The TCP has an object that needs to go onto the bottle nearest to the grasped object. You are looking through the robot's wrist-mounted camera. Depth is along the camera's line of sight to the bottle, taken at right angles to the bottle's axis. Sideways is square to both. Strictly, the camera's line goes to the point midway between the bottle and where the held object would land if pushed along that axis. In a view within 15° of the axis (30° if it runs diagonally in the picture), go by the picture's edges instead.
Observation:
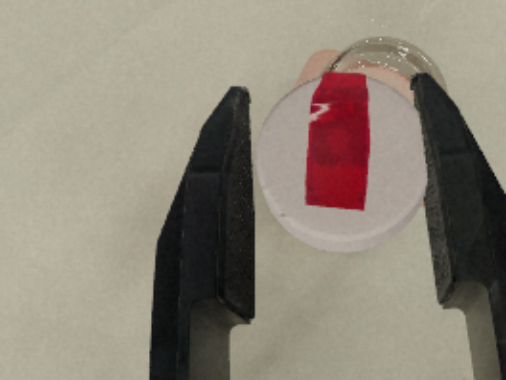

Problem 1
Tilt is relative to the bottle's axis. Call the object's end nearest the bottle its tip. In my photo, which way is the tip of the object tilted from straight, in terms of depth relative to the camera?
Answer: Away from the camera

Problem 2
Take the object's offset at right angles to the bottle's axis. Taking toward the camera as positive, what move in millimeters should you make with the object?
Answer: -28.0 mm

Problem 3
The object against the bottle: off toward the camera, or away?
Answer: toward the camera

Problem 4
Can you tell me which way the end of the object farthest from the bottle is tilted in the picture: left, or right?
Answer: Left

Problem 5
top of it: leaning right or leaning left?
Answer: left
